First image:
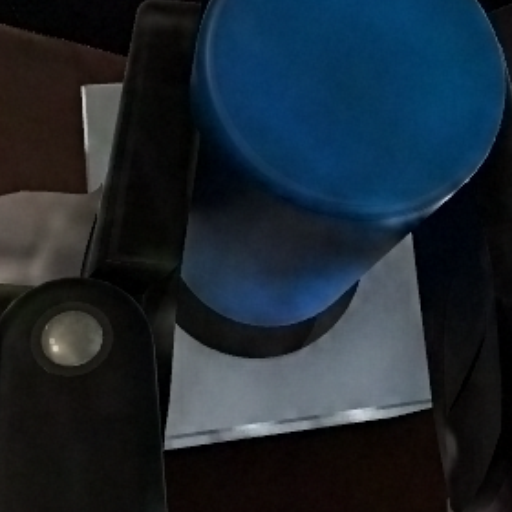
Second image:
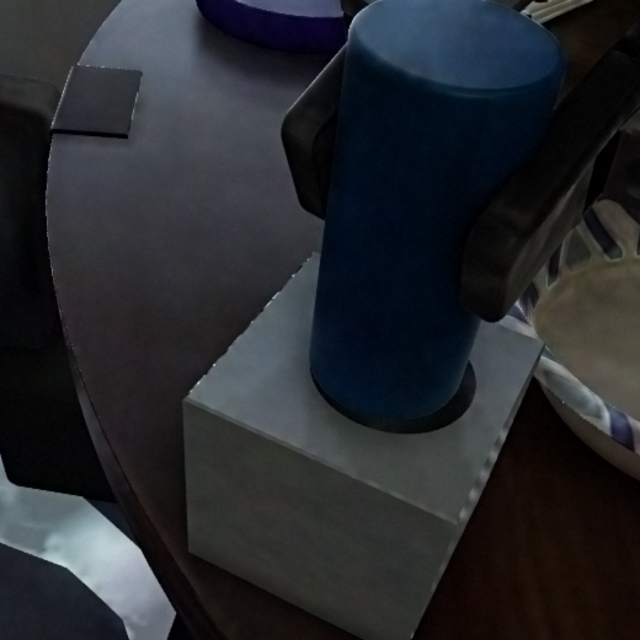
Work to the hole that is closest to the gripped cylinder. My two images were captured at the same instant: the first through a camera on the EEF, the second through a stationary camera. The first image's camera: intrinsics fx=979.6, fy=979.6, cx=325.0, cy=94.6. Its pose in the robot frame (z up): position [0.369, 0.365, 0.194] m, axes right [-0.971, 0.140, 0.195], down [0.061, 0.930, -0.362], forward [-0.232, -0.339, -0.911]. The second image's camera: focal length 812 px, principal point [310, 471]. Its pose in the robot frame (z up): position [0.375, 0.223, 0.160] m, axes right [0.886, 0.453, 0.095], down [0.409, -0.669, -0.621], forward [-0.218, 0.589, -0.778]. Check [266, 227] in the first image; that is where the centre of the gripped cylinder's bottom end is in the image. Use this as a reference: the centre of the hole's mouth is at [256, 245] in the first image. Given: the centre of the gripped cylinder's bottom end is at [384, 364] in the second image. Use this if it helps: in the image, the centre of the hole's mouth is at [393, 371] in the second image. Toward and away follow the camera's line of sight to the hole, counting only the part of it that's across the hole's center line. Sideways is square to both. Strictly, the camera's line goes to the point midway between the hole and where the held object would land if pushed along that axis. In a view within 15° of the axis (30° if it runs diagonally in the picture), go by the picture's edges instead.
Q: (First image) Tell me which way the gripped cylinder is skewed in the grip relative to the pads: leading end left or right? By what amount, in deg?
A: 1° left

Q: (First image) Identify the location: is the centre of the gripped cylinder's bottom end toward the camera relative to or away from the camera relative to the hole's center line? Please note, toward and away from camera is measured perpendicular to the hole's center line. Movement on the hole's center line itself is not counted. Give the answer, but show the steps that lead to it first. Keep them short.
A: The first image: leading end at [266, 227], hole at [256, 245]
The second image: leading end at [384, 364], hole at [393, 371]
Let g be the gap along the axis, d the offset away from the first image's camera, and s the offset to the right in the first image
s ≈ -0.1 mm
In the first image it looks 3.1 mm out along the axis: 0.25 g + 0.97 d = 3.1
In the second image it looks 0.8 mm out along the axis: 0.73 g - 0.43 d + 0.53 s = 0.8
Solving: g = 2.6 mm, d = 2.5 mm
Answer: away

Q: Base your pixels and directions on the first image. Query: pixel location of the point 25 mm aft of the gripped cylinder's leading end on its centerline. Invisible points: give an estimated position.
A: [294, 176]

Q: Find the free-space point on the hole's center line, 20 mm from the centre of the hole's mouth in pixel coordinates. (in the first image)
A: [276, 211]

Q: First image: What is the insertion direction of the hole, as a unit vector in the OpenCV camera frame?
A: [-0.20, 0.36, 0.91]

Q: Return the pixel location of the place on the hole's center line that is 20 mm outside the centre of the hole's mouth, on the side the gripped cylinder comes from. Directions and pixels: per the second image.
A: [413, 288]

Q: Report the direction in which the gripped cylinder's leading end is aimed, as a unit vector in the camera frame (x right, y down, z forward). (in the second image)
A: [-0.09, 0.61, 0.79]

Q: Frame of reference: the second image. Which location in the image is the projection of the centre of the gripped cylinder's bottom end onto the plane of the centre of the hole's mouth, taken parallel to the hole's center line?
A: [382, 374]

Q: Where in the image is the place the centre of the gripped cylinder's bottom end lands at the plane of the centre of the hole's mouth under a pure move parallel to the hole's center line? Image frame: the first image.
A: [264, 231]
